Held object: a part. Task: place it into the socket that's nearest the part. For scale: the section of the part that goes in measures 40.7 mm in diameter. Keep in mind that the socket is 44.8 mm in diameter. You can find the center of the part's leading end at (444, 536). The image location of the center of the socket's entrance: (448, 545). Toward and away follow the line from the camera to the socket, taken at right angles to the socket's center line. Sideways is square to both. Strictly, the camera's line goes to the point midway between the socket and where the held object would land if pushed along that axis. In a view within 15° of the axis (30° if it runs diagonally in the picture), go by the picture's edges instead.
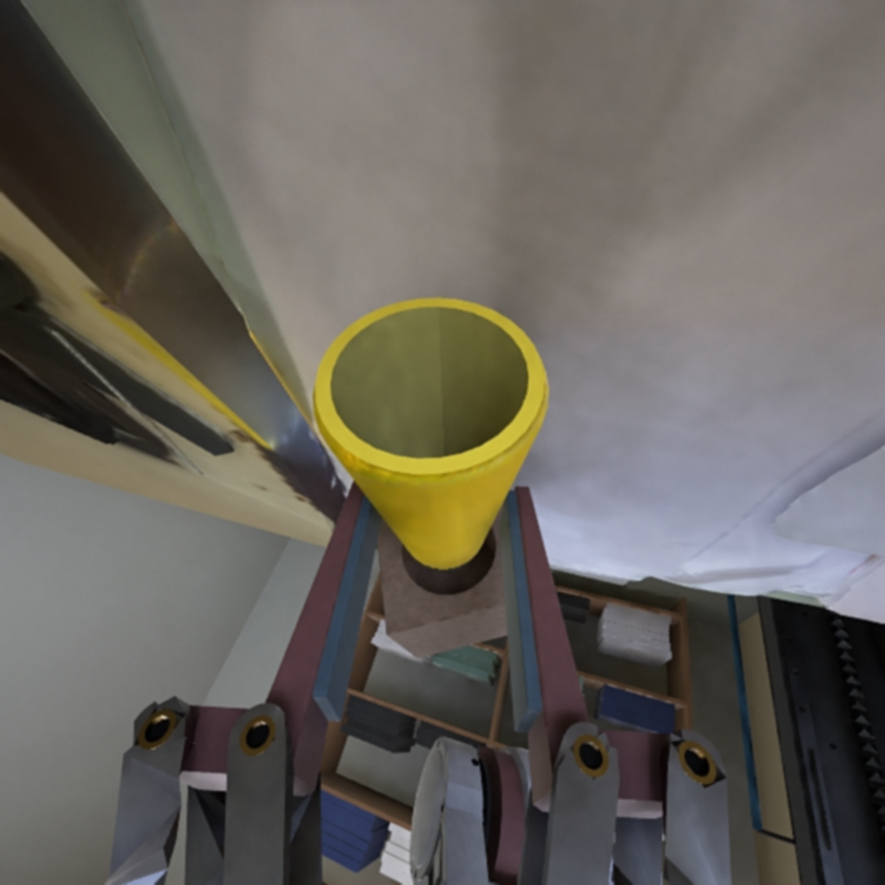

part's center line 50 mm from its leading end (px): (440, 491)
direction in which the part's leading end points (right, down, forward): [0.04, 0.52, 0.85]
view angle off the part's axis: 18°
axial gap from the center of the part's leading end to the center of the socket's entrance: 5.4 mm
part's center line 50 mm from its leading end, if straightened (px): (422, 480)
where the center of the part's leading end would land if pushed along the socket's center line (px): (446, 541)
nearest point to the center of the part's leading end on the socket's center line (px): (446, 541)

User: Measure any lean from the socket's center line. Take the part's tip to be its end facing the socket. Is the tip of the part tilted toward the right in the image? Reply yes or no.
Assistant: no

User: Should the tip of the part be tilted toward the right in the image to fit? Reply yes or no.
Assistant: yes

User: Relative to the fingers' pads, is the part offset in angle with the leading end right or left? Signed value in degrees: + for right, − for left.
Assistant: 2

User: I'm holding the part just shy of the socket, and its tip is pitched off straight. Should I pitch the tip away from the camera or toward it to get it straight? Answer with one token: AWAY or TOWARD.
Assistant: TOWARD

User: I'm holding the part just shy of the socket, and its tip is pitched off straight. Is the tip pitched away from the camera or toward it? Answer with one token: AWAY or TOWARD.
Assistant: AWAY

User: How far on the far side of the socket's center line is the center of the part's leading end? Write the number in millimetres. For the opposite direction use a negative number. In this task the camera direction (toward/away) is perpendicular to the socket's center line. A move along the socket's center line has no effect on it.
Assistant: 2.5

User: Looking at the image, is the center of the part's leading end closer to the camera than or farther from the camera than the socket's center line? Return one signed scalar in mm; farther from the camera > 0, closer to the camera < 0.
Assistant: 2.5
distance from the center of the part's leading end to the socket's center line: 2.5 mm
